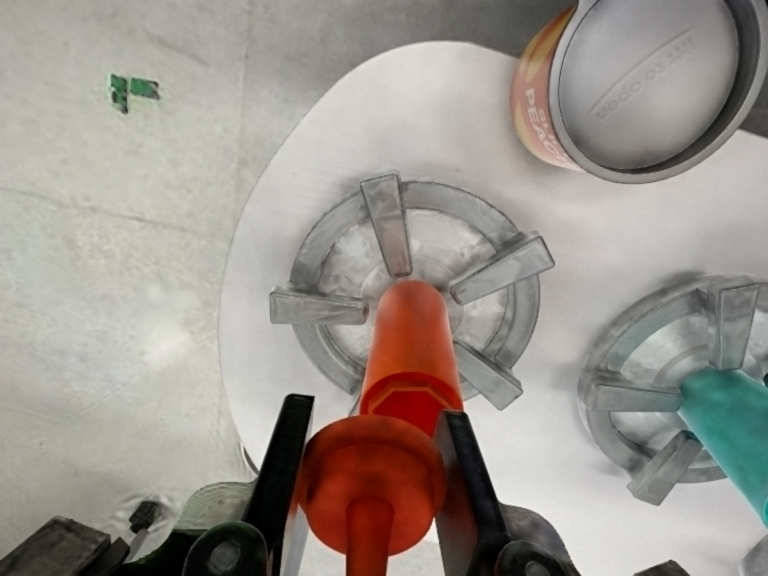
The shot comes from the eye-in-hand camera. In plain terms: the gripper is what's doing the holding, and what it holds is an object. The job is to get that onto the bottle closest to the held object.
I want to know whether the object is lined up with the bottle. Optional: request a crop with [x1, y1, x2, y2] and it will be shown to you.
[90, 126, 540, 576]
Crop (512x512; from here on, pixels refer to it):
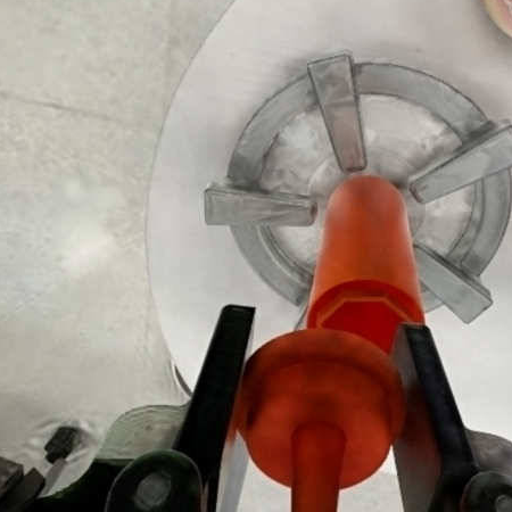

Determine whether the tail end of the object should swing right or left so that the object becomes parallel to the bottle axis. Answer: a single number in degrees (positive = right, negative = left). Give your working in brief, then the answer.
Leading end at (320, 393)
20 mm back along its center line: (319, 484)
If it were straight, that would be at (310, 485)
The difference has a component of 8.4 px right
At about 5.79 px/mm, that's 8.4 / 5.79 = 1.5 mm
Its tail end leans asin(1.5 / 20) = 4° that way, so its leading end points left
=> -4

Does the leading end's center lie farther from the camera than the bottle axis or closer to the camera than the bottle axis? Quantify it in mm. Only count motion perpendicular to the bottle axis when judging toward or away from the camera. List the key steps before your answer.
Leading end at (320, 393), bottle at (365, 337)
Gap along the axis ≈ 32.7 mm
Pushed straight on, it lands at (329, 300)
Its miss has a component of 35.2 px closer to the camera
Scale that way ≈ 2.89 px/mm
Offset = 35.2 / 2.89 = 12.2 mm
=> 12.2 mm closer
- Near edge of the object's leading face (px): (321, 325)
